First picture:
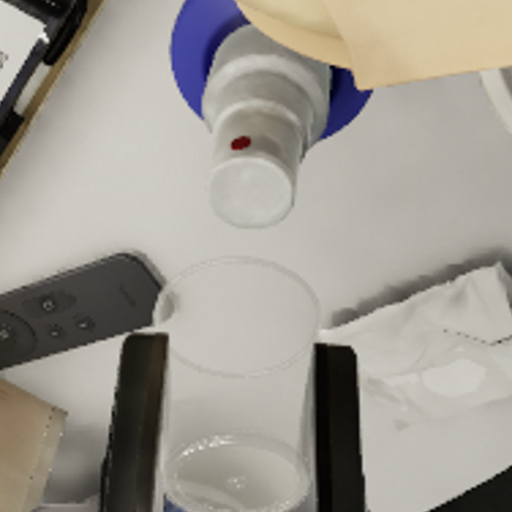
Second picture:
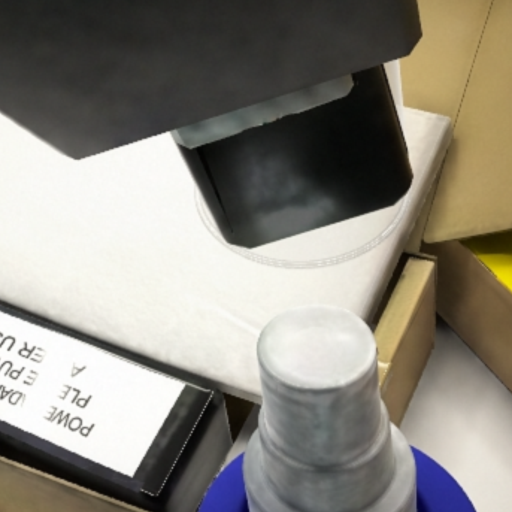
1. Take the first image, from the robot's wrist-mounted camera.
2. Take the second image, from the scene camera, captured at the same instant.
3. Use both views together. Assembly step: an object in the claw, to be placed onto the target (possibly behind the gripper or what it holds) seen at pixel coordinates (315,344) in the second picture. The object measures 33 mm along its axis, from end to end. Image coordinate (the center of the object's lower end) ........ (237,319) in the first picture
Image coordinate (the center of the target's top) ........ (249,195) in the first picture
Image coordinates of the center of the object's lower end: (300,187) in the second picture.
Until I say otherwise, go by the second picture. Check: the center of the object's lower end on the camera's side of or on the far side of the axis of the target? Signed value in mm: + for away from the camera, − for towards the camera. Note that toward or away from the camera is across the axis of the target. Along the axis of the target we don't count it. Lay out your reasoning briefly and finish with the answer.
The second picture: leading end at (300,187), target at (315,344)
The first picture: leading end at (237,319), target at (249,195)
Let g be the gap along the axis, d the offset away from the second picture's camera, and s the offset to the right in the second picture
s ≈ -0.1 mm
In the second picture it looks 20.3 mm out along the axis: 0.66 g + 0.75 d = 20.3
In the first picture it looks 1.6 mm across the axis (right is positive): -1.0 d + 0.02 s = 1.6
Solving: g = 32.6 mm, d = -1.6 mm
Final answer: -1.6
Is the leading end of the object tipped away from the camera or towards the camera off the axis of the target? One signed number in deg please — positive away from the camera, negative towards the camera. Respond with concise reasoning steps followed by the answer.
If it were straight, the object would be seen about 49° from end-on
It's seen about 43° from end-on
Its tail end leans 49 - 43 = 6° towards the camera, so its leading end points away from the camera
Final answer: 6
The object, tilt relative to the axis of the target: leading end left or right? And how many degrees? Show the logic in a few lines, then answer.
Leading end at (300,187)
10 mm back along its center line: (298,133)
If it were straight, that would be at (294,127)
The difference has a component of 2.8 px right
At about 8.24 px/mm, that's 2.8 / 8.24 = 0.3 mm
Its tail end leans asin(0.3 / 10) = 2° that way, so its leading end points left
Final answer: Left, 2°
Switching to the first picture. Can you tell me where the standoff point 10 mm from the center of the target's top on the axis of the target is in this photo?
(243,228)
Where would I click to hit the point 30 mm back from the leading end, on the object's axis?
(236,467)
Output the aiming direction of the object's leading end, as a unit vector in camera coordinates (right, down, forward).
[-0.01, -0.64, 0.77]
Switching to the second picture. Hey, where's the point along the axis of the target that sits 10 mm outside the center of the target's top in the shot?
(311,299)
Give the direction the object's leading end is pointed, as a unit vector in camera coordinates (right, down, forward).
[0.19, 0.67, 0.72]
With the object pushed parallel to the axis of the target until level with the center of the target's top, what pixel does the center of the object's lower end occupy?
(315,353)
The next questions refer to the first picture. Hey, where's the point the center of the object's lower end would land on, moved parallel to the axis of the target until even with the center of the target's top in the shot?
(257,197)
